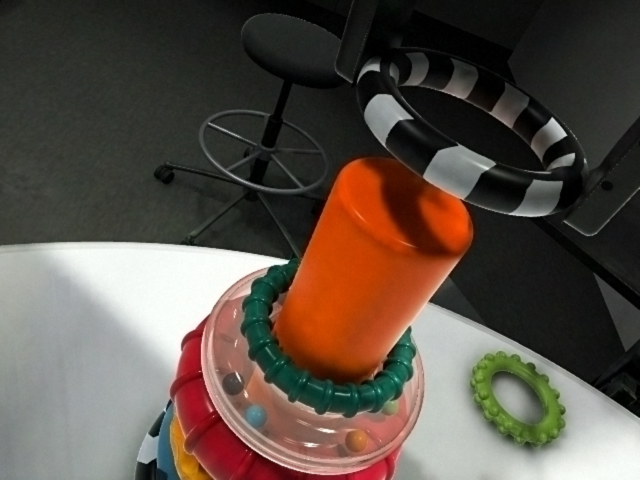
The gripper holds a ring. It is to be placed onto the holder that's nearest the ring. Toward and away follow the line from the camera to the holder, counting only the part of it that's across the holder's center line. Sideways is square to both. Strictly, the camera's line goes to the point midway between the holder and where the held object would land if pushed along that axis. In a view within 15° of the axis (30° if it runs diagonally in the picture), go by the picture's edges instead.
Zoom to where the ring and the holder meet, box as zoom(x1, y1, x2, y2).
zoom(250, 10, 630, 390)
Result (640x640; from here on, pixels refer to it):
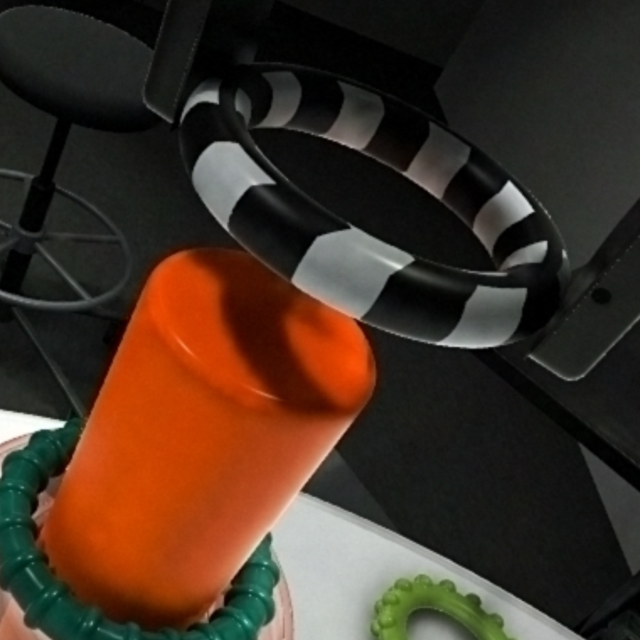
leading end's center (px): [357, 222]
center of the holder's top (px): [269, 316]
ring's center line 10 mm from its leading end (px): [393, 164]
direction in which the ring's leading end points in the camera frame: [-0.33, 0.69, 0.64]
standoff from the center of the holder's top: 19.5 mm
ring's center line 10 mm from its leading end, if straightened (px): [392, 164]
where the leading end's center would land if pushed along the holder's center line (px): [298, 319]

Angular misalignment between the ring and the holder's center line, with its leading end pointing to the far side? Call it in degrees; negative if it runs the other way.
0

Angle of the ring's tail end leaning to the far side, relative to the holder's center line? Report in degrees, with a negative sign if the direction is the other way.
0

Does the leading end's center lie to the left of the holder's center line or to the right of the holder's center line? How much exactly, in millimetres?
right, 4.2 mm

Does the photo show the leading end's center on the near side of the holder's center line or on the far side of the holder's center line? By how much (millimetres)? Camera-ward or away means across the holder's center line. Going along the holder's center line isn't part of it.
far side, 3.6 mm

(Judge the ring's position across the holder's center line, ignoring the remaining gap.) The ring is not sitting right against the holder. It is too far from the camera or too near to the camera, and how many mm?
Too far from the camera, by 3.6 mm.
